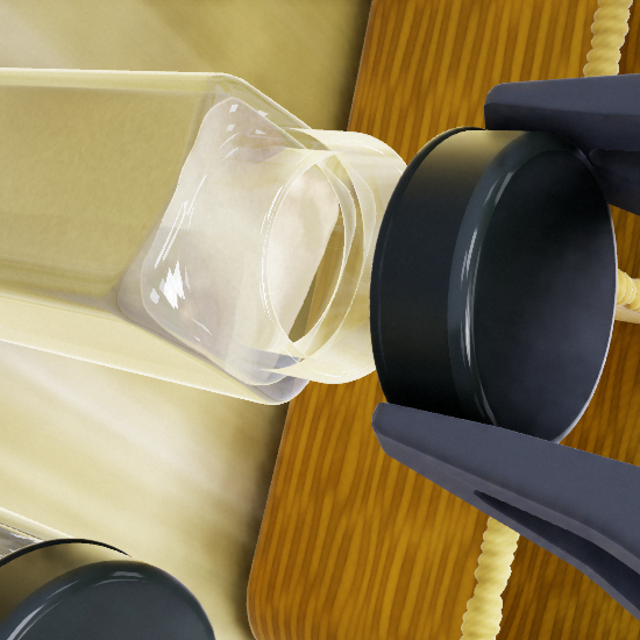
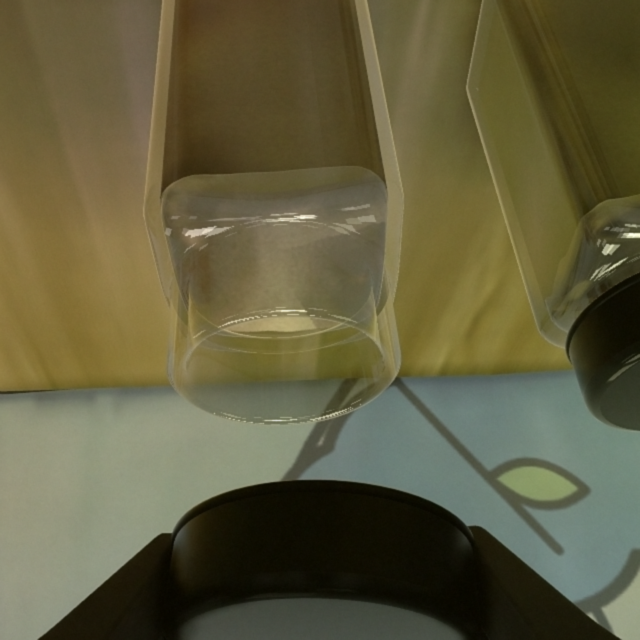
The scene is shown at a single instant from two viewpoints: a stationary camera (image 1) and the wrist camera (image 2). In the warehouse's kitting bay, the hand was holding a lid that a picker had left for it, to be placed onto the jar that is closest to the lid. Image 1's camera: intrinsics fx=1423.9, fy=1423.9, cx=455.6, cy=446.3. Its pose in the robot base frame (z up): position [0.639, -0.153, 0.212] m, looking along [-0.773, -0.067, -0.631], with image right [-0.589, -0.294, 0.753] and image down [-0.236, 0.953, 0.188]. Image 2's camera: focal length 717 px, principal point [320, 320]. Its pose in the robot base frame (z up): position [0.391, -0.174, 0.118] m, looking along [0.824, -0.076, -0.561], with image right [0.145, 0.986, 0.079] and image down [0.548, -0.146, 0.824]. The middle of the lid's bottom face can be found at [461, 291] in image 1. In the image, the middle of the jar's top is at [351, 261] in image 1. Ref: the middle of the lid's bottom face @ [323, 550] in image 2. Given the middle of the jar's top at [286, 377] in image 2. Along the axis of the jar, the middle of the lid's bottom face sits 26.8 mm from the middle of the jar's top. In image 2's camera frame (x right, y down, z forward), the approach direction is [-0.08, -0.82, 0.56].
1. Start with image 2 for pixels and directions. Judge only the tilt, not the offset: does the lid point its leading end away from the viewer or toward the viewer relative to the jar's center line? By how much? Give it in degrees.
6.5° away
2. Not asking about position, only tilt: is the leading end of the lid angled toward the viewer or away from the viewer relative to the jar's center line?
away
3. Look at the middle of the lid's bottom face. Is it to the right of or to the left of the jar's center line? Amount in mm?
3.7 mm right
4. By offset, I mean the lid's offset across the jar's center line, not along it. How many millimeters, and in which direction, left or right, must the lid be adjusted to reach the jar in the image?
3.7 mm, left
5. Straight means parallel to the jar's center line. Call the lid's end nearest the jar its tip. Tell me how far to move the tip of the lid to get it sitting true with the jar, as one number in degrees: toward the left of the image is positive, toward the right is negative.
6.1°
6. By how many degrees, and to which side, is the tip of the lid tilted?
6.1° to the right
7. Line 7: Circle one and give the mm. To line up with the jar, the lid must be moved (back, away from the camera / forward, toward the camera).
Forward, toward the camera, 4.4 mm
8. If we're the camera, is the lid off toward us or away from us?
away from us
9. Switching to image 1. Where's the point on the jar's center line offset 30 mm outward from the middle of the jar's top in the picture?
[506, 284]
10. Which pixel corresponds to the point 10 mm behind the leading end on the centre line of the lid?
[526, 297]
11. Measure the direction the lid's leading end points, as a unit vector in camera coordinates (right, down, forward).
[-0.84, -0.13, 0.52]
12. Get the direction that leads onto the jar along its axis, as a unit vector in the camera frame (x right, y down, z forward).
[-0.75, -0.19, 0.63]
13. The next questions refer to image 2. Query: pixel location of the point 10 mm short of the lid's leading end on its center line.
[321, 621]
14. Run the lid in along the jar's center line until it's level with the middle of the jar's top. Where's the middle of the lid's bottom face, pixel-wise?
[310, 388]
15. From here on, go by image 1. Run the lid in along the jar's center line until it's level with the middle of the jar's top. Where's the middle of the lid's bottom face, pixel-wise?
[323, 270]
